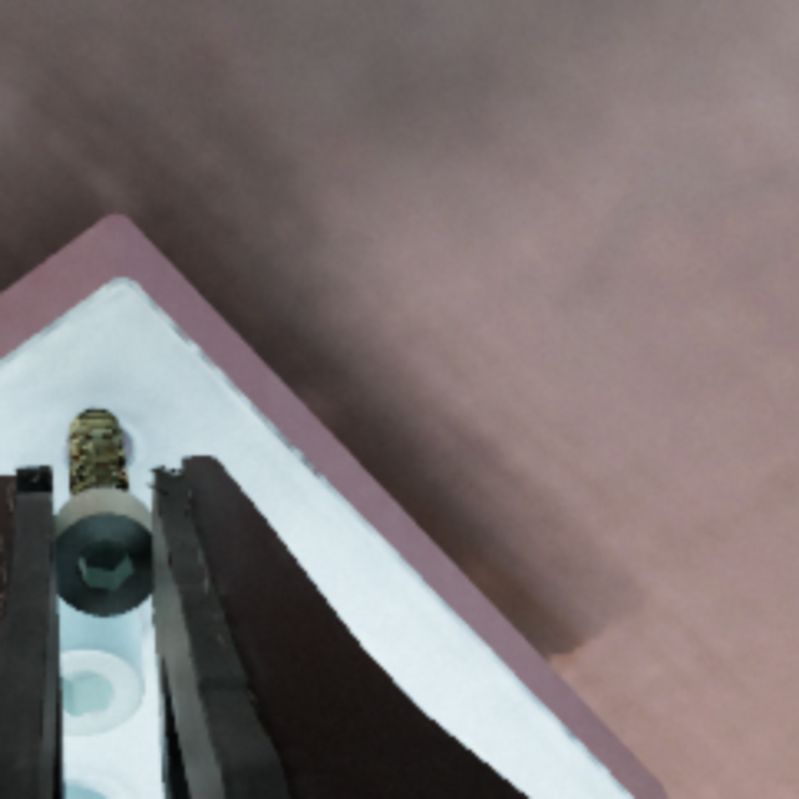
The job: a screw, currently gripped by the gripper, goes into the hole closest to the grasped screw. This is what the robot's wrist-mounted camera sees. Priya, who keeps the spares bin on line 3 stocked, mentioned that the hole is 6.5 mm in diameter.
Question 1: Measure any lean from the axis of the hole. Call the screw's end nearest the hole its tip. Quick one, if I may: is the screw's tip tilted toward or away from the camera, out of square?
Away

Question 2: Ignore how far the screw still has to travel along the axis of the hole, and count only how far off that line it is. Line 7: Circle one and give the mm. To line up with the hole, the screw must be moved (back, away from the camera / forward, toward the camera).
Back, away from the camera, 6 mm

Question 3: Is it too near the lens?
Yes

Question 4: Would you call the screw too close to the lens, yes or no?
Yes
